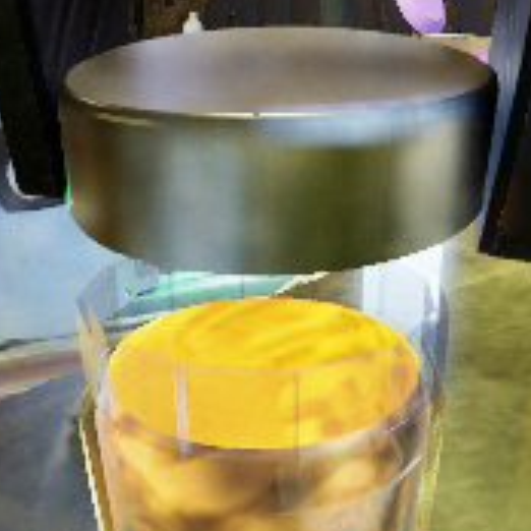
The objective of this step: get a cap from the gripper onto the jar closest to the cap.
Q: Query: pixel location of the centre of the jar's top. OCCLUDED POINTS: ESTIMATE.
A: (262, 285)

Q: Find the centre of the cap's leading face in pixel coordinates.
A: (277, 174)

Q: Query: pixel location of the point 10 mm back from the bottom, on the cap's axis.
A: (276, 84)

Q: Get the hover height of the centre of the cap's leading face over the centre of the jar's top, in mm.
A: 11

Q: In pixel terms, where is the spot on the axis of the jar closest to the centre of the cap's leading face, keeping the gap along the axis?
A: (261, 183)

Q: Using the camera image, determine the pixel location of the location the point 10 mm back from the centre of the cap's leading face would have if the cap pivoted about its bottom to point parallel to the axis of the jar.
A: (278, 82)

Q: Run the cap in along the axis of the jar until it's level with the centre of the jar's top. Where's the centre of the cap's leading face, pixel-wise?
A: (277, 271)

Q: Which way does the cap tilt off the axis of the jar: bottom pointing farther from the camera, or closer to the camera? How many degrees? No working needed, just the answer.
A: 8.9° farther

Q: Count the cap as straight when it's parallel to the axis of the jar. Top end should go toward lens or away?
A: away

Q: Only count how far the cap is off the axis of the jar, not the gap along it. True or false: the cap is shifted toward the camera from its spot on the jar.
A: False

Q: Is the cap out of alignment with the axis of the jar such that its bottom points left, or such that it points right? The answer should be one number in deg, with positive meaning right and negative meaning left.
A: 1.3

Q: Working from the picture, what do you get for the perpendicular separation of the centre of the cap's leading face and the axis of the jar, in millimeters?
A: 5
